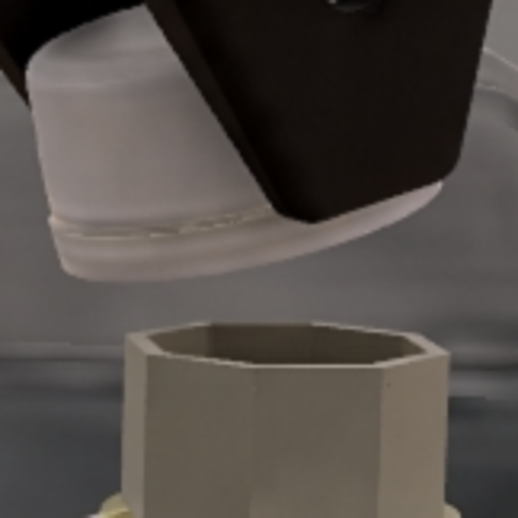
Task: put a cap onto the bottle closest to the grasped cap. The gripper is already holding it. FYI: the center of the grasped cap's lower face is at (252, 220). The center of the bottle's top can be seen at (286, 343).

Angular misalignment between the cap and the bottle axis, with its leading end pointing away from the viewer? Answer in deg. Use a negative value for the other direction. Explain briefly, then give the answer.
If it were straight, the cap would be seen about 83° from end-on
It's seen about 77° from end-on
Its rear end leans 83 - 77 = 6° toward the viewer, so its leading end points away from the viewer
Final answer: 6
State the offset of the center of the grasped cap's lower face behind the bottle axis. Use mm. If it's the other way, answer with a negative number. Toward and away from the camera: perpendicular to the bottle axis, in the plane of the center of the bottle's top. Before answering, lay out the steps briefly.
Leading end at (252, 220), bottle at (286, 343)
Gap along the axis ≈ 7.2 mm
Pushed straight on, it lands at (249, 313)
Its miss has a component of 29.3 px away from the viewer
Scale that way ≈ 1.91 px/mm
Offset = 29.3 / 1.91 = 15.3 mm
Final answer: 15.3
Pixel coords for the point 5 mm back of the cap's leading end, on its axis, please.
(238, 158)
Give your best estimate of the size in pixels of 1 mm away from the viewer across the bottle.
2.0
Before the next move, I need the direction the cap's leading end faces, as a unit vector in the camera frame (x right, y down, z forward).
[0.19, 0.94, 0.28]
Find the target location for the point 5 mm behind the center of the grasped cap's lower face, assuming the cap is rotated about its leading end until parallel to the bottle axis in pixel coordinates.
(253, 155)
